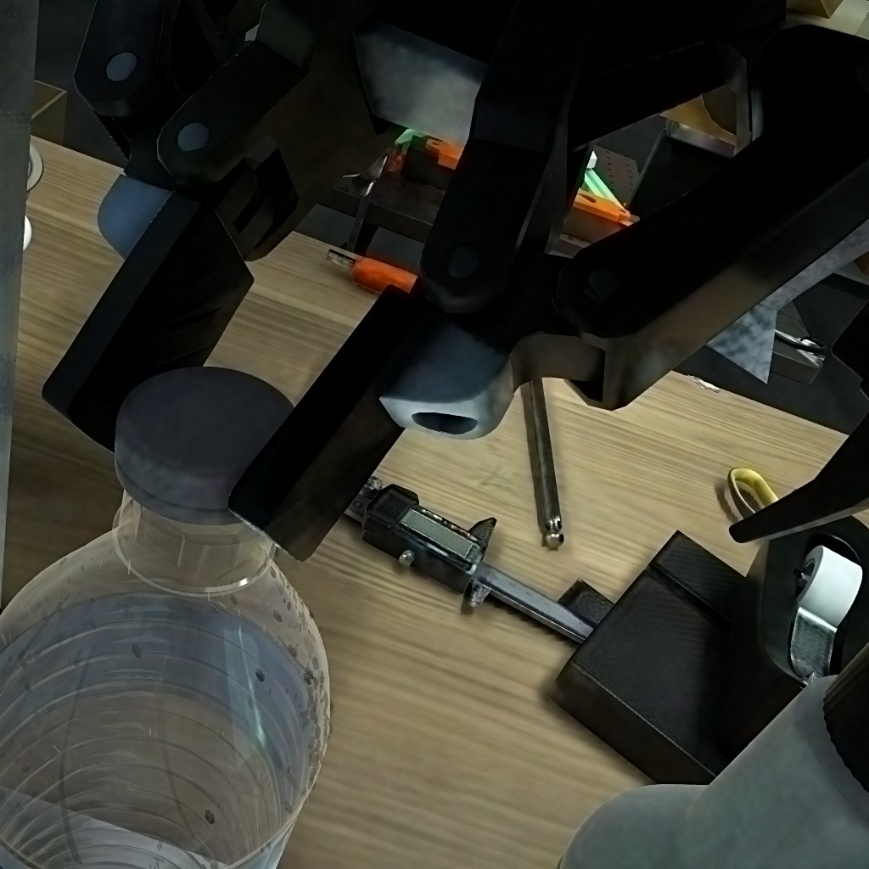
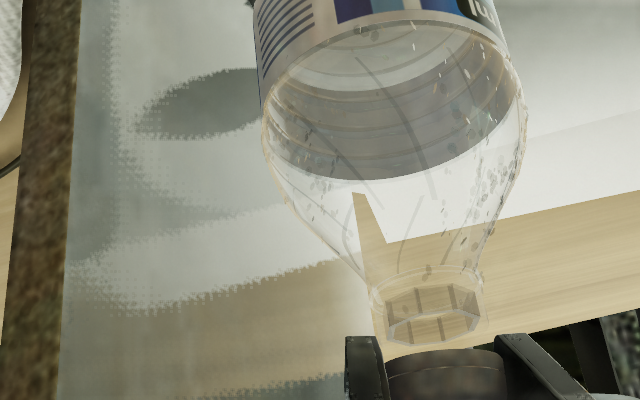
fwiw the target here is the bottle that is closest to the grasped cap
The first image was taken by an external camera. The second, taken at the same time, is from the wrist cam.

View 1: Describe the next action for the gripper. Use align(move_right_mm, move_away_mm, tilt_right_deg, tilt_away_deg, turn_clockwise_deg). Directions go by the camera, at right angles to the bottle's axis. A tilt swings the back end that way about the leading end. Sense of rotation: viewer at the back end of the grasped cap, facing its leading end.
align(0.6, 1.4, 6, 3, 0)
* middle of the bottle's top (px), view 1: (205, 495)
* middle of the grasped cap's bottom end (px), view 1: (208, 464)
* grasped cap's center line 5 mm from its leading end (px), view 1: (210, 439)
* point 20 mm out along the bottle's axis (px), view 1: (229, 392)
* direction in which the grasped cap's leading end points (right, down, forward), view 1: [-0.22, 0.76, 0.61]
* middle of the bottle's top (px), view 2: (432, 328)
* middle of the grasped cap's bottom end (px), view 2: (439, 364)
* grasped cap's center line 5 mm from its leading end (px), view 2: (442, 387)
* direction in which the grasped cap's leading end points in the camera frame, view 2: [-0.06, -0.90, 0.43]
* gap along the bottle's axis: 7.5 mm
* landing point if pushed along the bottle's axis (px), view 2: (433, 331)
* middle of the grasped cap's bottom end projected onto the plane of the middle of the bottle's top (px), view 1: (200, 500)
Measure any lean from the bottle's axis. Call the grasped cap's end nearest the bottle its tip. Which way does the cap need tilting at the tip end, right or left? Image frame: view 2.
Left
